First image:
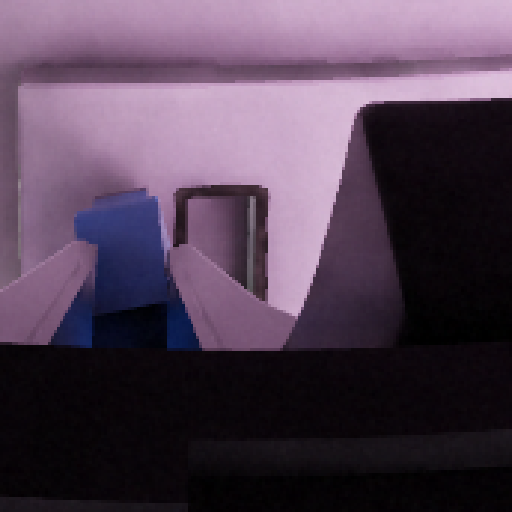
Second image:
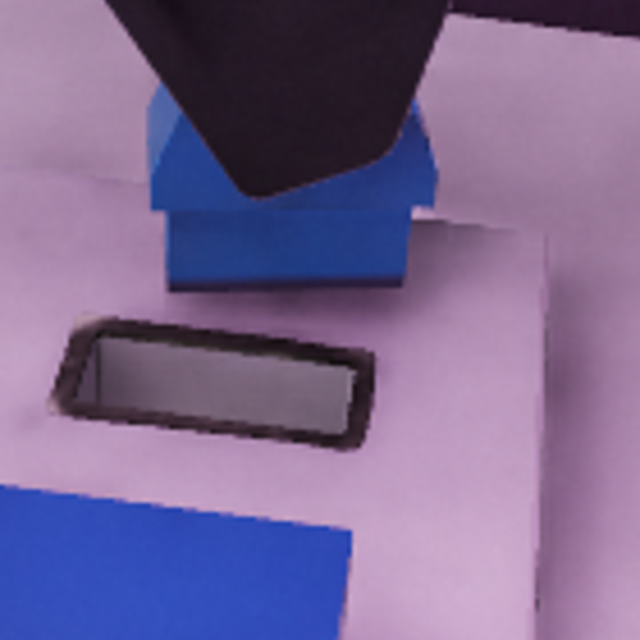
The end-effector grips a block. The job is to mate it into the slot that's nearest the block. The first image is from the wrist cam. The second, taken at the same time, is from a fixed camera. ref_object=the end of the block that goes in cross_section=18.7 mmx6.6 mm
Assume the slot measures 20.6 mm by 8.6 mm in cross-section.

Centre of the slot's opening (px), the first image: (220, 273)
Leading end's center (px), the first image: (138, 260)
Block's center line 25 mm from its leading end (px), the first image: (137, 342)
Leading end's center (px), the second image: (283, 266)
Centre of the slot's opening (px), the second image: (217, 380)
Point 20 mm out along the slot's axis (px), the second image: (228, 166)
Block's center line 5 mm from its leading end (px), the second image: (286, 214)
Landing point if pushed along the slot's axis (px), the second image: (280, 303)
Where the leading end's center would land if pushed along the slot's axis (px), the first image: (138, 249)
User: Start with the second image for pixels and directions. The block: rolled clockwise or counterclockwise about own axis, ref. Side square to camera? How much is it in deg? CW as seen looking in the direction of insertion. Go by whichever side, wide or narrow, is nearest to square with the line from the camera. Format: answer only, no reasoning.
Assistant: Counterclockwise, 7.7°
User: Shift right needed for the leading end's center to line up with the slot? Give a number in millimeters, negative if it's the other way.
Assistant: -4.5
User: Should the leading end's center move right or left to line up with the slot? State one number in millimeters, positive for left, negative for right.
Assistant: 4.5
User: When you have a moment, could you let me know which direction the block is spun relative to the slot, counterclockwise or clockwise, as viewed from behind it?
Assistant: Counterclockwise
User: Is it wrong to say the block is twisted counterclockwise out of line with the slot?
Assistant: No
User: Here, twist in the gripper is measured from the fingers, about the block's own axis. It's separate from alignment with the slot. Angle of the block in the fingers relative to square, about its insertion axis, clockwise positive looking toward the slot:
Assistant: -15.0°
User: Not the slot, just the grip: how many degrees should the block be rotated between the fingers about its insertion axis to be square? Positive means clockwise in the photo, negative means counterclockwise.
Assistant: 15.0°
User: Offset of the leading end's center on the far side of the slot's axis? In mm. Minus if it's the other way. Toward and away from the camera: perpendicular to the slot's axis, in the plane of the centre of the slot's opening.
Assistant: 9.7
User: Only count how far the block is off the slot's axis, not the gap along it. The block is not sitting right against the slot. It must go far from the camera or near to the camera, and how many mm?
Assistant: Near to the camera, by 9.7 mm.
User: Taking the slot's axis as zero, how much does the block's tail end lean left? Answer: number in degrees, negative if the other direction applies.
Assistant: 0.3
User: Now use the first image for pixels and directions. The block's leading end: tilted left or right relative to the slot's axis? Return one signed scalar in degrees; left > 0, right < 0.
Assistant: -1.4
